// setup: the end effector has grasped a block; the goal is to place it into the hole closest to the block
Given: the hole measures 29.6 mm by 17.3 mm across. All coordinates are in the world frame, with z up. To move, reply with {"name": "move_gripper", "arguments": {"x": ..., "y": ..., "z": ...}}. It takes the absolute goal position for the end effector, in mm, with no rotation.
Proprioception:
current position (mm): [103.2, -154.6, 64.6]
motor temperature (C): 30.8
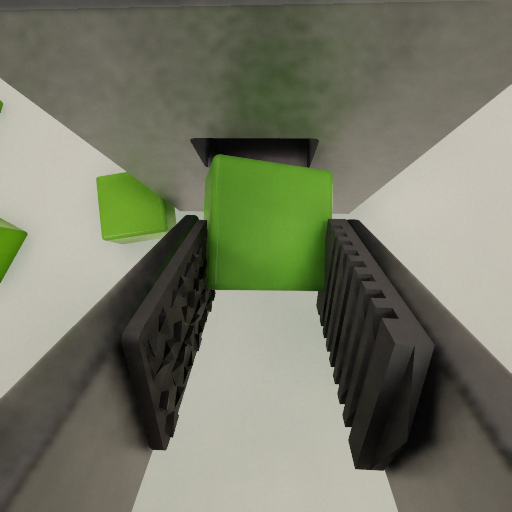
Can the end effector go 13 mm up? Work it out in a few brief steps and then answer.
Now at [103.2, -154.6, 64.6]
Move by [0.0, 0.0, 13.0]
x: 103.2 + 0.0 = 103.2
y: -154.6 + 0.0 = -154.6
z: 64.6 + 13.0 = 77.6
=> {"name": "move_gripper", "arguments": {"x": 103.2, "y": -154.6, "z": 77.6}}
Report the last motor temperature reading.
30.8 C
